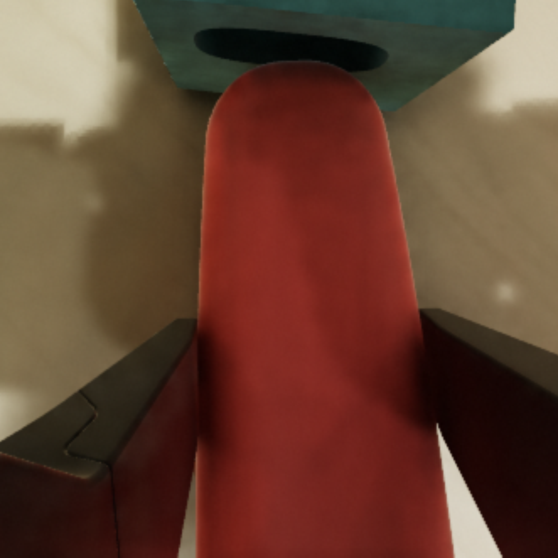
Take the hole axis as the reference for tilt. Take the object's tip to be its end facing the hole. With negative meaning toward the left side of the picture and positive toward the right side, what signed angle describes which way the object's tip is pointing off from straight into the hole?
-9°
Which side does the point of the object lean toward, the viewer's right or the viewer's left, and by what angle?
The viewer's left, 9°
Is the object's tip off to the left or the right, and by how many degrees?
The left, 9°
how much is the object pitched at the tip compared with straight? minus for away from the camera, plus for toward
-7°
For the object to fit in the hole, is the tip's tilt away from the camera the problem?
Yes
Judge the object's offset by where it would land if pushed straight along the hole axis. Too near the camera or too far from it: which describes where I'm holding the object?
Too far from it.
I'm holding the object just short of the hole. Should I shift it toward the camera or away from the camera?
I should shift it toward the camera.
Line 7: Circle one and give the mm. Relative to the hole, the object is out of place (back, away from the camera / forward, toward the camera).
Back, away from the camera, 7 mm
